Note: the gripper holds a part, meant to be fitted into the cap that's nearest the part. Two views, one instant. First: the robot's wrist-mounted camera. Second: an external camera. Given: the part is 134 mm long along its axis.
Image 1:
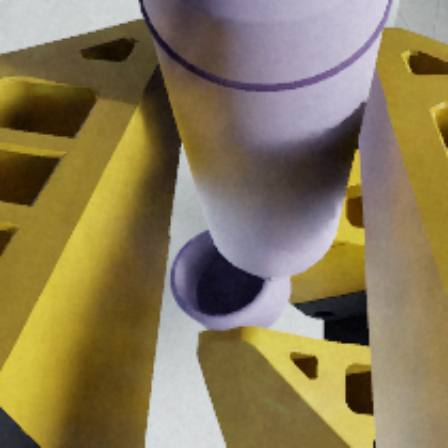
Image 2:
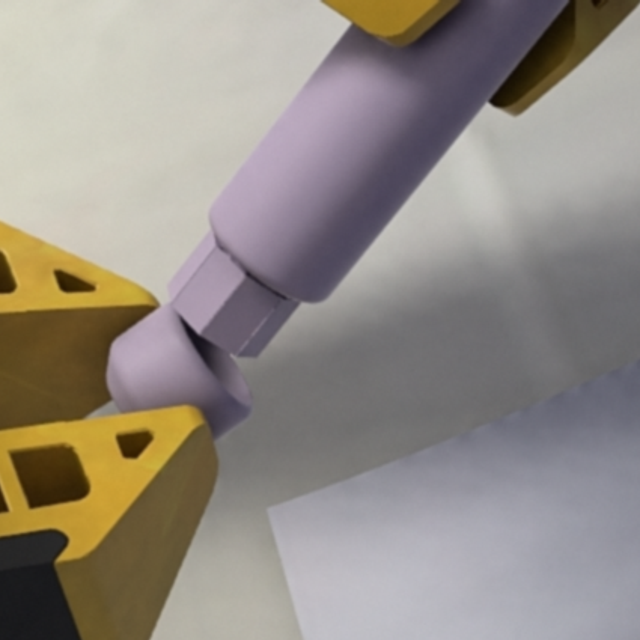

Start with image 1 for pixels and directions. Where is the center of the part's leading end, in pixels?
[273, 239]
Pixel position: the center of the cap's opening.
[219, 272]
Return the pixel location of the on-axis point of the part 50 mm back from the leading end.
[270, 145]
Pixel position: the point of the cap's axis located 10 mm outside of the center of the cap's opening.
[201, 255]
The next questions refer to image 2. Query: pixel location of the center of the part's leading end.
[211, 321]
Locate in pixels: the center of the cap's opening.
[215, 355]
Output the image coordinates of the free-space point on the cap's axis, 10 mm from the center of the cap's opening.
[268, 318]
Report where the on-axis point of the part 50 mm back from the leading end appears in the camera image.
[423, 53]
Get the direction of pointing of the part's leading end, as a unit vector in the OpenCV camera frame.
[-0.58, 0.73, 0.36]
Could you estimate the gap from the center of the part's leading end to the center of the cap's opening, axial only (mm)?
5.1 mm
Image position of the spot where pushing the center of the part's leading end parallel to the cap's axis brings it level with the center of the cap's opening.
[183, 341]
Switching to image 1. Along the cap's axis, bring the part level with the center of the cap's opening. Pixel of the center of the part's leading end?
[281, 248]
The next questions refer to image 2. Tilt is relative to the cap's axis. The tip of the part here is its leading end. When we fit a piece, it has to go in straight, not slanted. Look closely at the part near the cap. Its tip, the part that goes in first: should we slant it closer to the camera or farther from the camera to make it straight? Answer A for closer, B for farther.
A
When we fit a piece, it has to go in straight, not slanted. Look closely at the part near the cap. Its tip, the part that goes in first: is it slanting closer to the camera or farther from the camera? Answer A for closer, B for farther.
B
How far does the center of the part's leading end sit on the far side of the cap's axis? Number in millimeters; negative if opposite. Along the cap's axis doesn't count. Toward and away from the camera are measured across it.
-11.9
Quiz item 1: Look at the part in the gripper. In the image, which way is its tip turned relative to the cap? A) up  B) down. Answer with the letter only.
B
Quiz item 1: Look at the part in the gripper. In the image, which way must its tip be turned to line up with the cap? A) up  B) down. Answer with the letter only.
A
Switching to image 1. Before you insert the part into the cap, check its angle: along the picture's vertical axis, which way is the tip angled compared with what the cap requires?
Up
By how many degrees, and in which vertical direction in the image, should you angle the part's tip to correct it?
7° down
